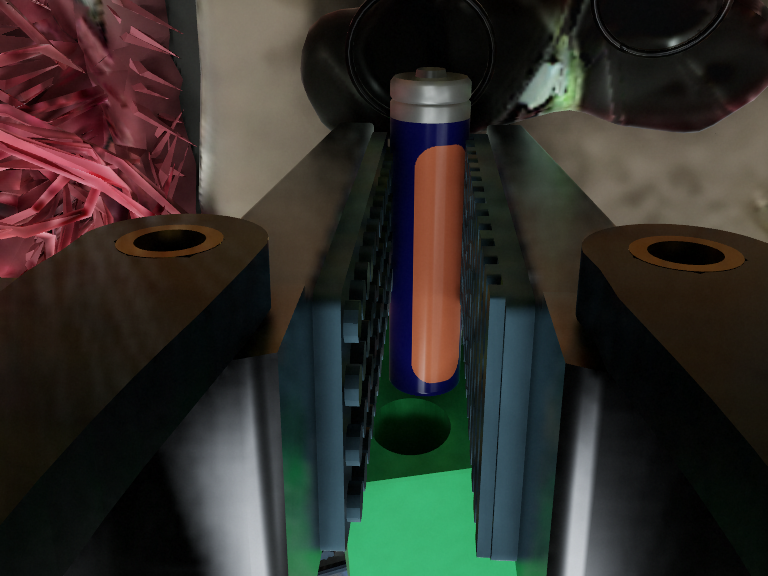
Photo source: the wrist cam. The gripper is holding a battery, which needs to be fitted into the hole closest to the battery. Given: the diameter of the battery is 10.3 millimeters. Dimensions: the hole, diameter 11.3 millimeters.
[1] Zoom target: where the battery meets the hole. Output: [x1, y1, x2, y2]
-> [150, 130, 590, 570]
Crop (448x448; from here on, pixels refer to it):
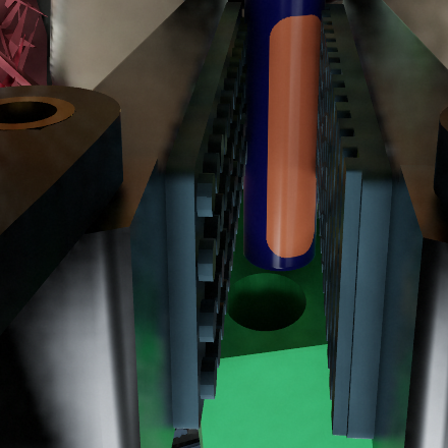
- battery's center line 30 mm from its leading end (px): (283, 51)

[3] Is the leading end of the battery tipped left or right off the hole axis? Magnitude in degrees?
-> left, 1°
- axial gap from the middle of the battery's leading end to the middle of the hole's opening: 2.5 mm
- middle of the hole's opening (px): (265, 301)
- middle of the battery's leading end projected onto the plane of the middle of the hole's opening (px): (279, 268)
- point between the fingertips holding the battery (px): (282, 87)

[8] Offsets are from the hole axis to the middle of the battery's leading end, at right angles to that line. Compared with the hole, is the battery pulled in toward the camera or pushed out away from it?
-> Pushed out
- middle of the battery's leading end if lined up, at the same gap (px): (265, 287)
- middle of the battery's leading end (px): (279, 255)

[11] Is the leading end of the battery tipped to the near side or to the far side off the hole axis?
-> near side

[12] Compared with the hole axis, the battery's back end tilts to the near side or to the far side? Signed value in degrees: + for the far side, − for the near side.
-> +14
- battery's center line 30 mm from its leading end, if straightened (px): (278, 72)
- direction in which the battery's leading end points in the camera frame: [0.00, 0.93, 0.37]
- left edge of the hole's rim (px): (224, 301)
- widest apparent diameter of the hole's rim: 81 px
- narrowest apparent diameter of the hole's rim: 58 px
